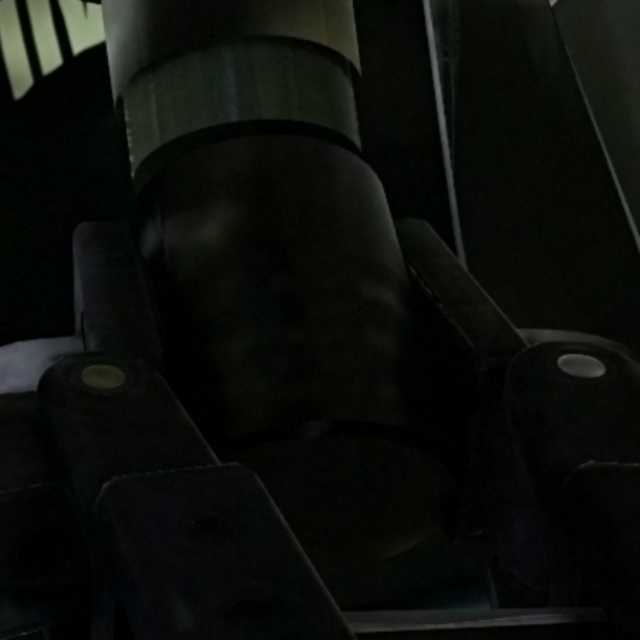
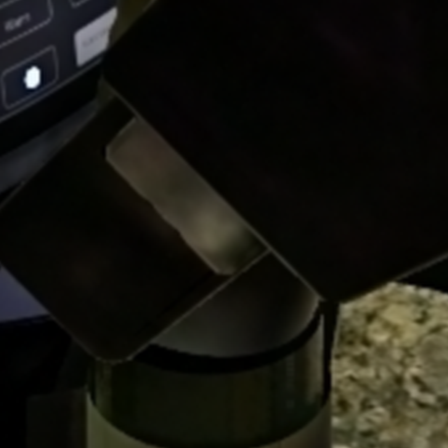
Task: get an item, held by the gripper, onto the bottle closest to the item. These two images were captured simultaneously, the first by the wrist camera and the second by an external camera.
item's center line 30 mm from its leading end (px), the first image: [297, 445]

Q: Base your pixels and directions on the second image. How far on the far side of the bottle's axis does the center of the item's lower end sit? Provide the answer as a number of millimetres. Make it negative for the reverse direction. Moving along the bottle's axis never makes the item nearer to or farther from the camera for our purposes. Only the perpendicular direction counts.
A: 0.1

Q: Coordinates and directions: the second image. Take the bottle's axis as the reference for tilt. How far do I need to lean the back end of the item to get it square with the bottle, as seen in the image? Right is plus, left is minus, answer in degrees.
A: -13.1°

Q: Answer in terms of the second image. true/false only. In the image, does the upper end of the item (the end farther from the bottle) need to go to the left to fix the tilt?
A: true
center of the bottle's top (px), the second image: [207, 306]
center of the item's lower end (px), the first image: [254, 222]
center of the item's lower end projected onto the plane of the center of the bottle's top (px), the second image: [192, 306]
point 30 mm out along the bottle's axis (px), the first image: [277, 420]
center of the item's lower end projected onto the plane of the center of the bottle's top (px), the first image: [249, 182]

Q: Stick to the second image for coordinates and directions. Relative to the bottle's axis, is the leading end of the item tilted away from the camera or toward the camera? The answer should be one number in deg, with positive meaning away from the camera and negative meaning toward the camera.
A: 5.1

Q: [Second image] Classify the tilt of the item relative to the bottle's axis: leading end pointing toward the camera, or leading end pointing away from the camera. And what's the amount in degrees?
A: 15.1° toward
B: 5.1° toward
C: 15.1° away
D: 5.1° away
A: D
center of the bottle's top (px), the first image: [246, 175]
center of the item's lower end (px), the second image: [191, 268]
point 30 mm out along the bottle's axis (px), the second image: [206, 79]
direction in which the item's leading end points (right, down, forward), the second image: [-0.19, 0.78, 0.60]
